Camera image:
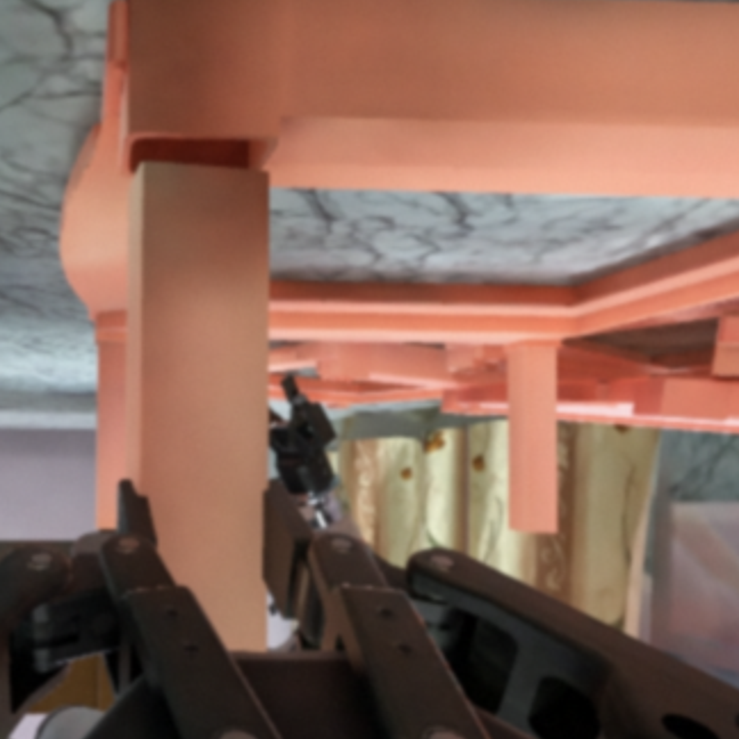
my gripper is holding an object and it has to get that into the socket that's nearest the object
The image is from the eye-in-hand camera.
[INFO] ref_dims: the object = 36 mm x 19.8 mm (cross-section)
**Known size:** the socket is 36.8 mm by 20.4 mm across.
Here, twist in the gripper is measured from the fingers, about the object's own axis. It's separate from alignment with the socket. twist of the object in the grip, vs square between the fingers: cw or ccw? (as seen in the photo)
cw

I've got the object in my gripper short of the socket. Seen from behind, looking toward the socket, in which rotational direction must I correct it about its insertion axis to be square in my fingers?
Counter-clockwise

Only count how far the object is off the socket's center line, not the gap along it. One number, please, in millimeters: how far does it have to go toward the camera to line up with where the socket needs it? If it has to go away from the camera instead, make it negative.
+4.4 mm

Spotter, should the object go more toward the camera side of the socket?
Yes

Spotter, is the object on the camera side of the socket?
No

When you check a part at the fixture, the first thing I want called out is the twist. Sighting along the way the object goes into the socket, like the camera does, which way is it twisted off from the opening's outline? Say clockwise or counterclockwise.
clockwise
